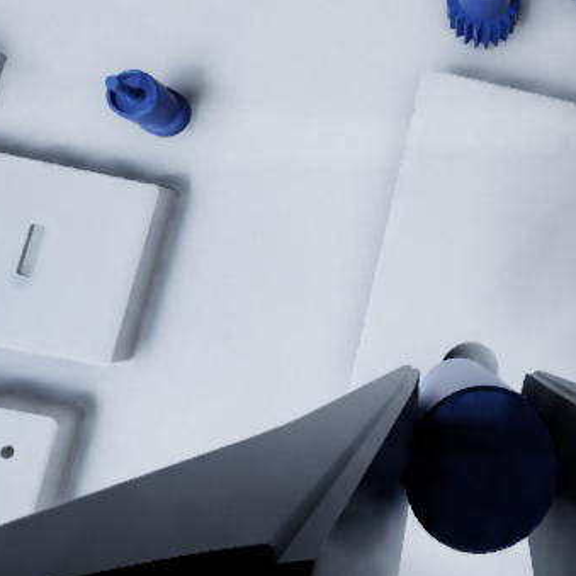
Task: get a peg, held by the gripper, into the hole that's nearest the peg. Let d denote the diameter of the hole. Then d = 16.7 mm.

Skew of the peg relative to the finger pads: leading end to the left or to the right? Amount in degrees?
Left, 1°
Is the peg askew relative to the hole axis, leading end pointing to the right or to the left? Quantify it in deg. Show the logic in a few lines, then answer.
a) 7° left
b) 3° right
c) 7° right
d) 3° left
Leading end at (457, 398)
30 mm back along its center line: (469, 428)
If it were straight, that would be at (456, 450)
The difference has a component of 12.7 px to the right
At about 7.13 px/mm, that's 12.7 / 7.13 = 1.8 mm
Its back end leans asin(1.8 / 30) = 3° that way, so its leading end points to the left
Answer: d
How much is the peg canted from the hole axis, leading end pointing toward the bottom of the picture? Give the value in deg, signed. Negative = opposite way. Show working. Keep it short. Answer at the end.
Leading end at (457, 398)
30 mm back along its center line: (469, 428)
If it were straight, that would be at (456, 450)
The difference has a component of 20.4 px toward the top of the picture
At about 7.35 px/mm, that's 20.4 / 7.35 = 2.8 mm
Its back end leans asin(2.8 / 30) = 5° that way, so its leading end points toward the bottom of the picture
Answer: 5
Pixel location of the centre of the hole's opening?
(471, 373)
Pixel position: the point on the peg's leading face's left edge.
(417, 399)
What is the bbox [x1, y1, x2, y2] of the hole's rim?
[439, 341, 502, 405]
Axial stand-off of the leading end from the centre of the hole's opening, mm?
Unclear from nearly end-on: probably 25 to 39 mm. A side view would help.
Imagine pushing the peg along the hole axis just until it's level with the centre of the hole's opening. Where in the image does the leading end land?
(457, 370)
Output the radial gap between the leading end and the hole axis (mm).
3.7 mm
